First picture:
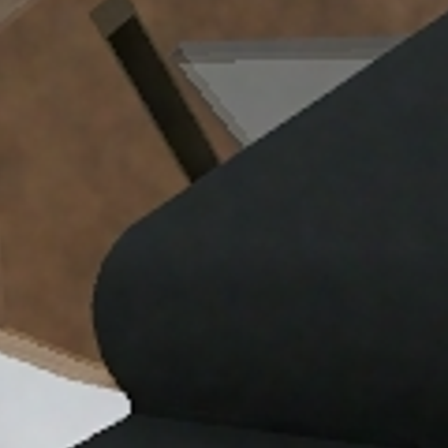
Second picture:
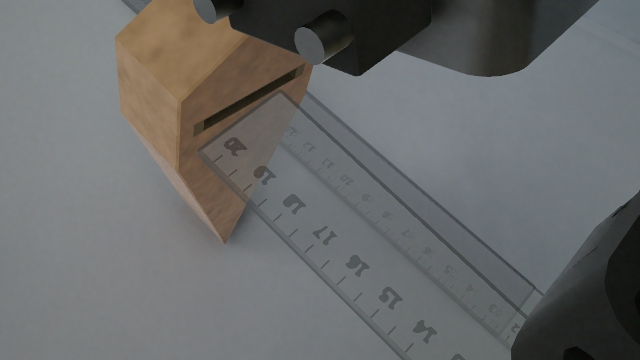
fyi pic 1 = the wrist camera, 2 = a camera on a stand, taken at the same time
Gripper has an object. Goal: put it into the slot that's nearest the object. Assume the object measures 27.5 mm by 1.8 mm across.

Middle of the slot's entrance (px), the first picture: (194, 153)
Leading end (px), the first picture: (250, 152)
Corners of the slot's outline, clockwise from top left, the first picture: (106, 37), (134, 13), (274, 259), (249, 283)
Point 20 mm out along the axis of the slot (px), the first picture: (338, 169)
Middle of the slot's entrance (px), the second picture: (252, 97)
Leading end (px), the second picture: (239, 119)
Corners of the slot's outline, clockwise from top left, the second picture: (204, 120), (297, 67), (294, 78), (203, 130)
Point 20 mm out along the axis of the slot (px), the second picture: (309, 152)
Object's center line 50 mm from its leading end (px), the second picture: (390, 264)
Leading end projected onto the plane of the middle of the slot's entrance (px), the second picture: (238, 118)
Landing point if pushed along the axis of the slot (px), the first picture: (246, 151)
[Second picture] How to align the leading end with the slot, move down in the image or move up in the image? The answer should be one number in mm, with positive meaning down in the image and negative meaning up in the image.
-6.0
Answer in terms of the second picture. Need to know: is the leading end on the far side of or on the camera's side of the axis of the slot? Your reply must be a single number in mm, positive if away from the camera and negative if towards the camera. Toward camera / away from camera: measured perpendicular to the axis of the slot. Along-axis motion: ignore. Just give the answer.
2.2
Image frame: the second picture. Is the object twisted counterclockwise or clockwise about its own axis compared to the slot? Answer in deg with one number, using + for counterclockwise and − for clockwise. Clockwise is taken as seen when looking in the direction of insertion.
8
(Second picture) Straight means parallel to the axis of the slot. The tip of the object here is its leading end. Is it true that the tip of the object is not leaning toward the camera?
No
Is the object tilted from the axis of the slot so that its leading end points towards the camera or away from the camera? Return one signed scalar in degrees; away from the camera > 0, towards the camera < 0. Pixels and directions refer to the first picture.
0
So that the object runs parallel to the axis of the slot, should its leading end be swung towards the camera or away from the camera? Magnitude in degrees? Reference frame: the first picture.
0°
